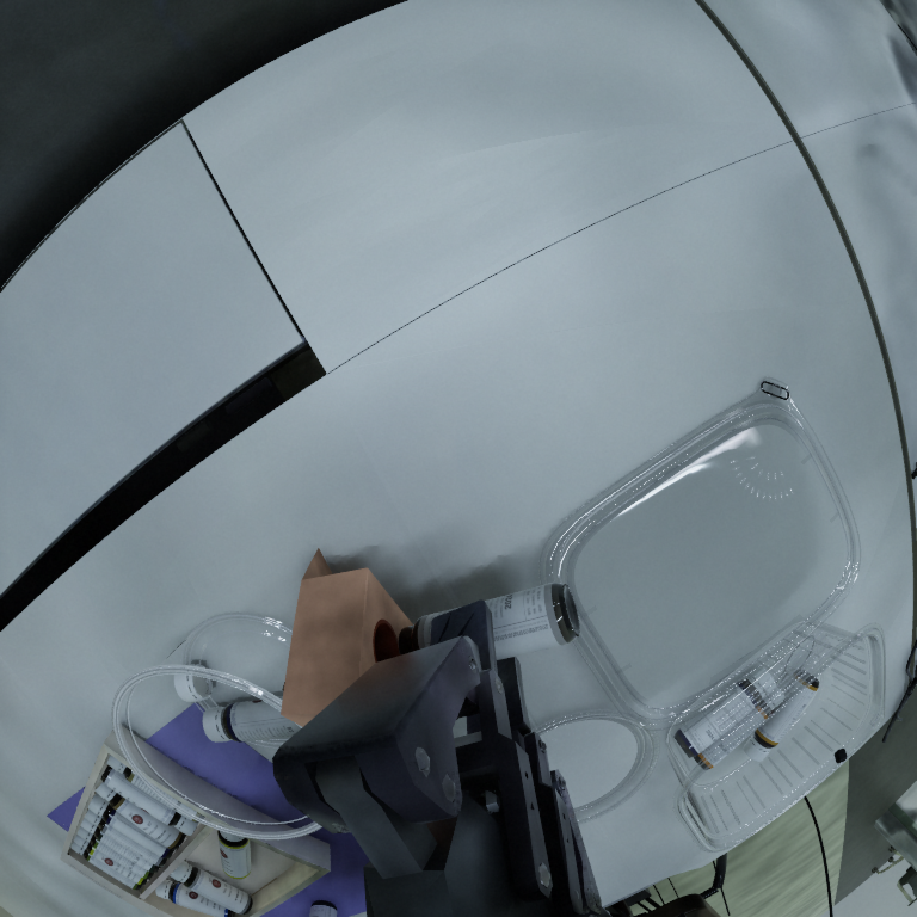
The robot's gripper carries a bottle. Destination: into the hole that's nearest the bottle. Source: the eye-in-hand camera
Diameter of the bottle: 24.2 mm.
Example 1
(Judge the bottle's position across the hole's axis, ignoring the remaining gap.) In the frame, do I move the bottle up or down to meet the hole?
down
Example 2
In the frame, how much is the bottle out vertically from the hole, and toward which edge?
1 mm, toward the top edge
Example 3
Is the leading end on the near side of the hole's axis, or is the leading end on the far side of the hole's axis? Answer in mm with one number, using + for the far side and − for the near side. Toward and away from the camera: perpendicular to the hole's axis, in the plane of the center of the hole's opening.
13
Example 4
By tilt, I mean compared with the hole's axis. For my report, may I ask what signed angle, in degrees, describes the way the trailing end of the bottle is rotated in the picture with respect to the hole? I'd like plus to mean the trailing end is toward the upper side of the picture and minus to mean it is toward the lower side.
+1.8°
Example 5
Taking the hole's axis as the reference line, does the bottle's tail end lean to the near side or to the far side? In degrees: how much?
near side, 10.8°
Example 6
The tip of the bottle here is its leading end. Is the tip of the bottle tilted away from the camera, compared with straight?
Yes
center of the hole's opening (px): [388, 653]
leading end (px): [410, 647]
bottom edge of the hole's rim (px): [393, 683]
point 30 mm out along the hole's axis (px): [460, 641]
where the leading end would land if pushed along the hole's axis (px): [399, 649]
